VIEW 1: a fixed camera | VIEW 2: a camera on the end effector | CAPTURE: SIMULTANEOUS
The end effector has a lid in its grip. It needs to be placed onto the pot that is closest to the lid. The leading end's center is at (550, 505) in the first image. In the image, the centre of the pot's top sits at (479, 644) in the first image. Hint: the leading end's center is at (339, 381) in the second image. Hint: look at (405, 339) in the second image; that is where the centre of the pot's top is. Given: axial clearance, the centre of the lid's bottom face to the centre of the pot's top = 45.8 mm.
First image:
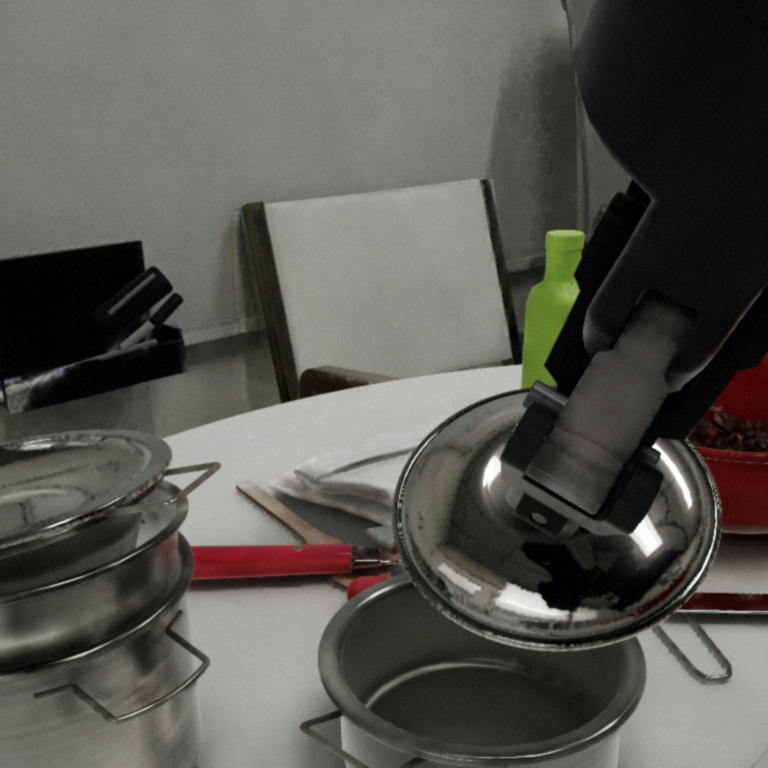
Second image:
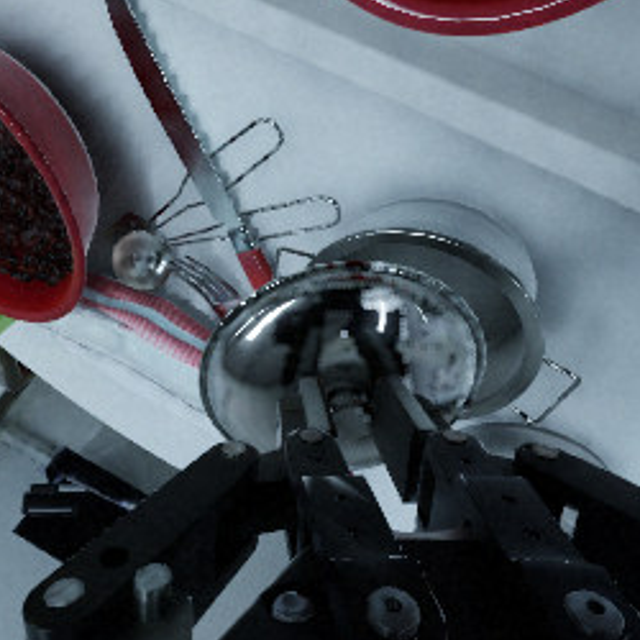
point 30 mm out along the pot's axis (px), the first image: (480, 559)
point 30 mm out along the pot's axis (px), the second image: (384, 391)
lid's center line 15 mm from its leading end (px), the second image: (345, 414)
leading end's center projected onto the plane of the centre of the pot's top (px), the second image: (378, 299)
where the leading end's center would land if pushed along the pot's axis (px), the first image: (545, 638)
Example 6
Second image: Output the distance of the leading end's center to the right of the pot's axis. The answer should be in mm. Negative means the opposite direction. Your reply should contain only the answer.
-15.7
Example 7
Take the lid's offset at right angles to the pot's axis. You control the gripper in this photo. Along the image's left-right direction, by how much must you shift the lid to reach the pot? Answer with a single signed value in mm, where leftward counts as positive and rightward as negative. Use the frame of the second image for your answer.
-15.7 mm
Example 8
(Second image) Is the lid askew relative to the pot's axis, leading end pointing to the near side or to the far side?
far side
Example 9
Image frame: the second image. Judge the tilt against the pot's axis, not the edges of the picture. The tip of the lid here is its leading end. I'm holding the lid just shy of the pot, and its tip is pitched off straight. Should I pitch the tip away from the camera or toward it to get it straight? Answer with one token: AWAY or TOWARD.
TOWARD
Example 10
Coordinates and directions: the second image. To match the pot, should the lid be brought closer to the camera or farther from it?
Farther
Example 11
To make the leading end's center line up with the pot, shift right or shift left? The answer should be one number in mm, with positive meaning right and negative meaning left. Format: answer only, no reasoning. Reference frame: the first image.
-20.3
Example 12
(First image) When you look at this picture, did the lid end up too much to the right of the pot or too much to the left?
right
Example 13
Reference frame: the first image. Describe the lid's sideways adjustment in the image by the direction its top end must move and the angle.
Right, 4°
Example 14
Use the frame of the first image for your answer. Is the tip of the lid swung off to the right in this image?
Yes.
